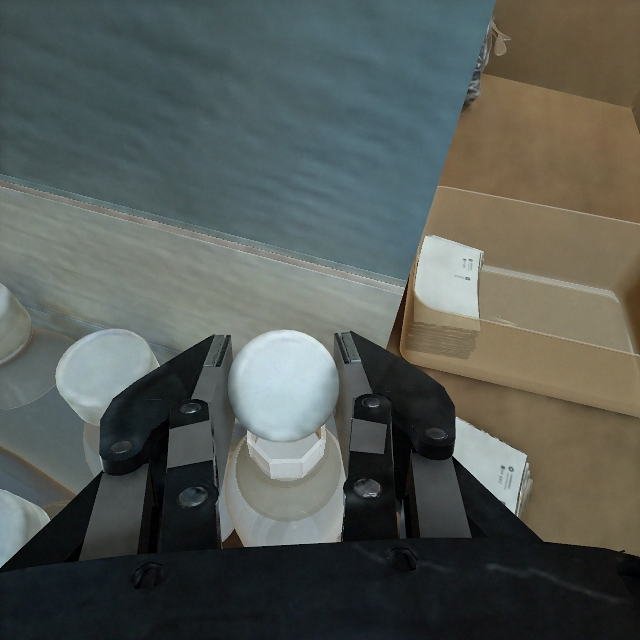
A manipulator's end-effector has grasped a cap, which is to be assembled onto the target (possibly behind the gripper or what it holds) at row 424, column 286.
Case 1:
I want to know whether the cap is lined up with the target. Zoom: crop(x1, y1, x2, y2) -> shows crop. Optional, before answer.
crop(190, 290, 380, 480)
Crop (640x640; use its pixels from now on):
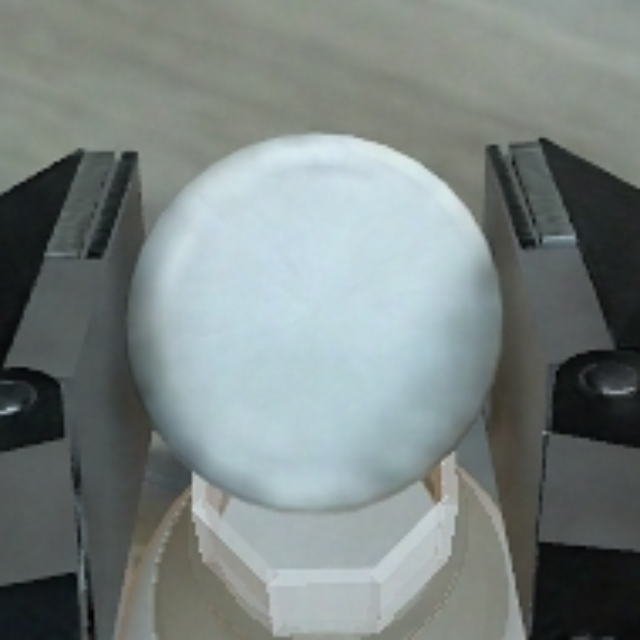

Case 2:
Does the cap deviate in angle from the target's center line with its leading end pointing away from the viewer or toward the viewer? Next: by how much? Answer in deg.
22° away

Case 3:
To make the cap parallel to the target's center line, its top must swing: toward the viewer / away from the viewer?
away

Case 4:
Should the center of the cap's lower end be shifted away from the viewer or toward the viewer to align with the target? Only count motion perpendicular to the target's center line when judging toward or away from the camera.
toward

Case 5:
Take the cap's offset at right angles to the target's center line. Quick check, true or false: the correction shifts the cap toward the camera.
True

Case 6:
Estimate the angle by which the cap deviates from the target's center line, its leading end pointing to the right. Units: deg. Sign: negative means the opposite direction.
0
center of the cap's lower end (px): x=316, y=337
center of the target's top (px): x=324, y=453
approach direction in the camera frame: [-0.05, 0.61, 0.79]
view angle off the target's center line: 24°
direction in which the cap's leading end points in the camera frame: [-0.08, 0.28, 0.96]
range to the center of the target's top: 13.9 cm
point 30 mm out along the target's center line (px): x=319, y=296
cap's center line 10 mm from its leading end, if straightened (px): x=314, y=283
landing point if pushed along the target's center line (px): x=318, y=385
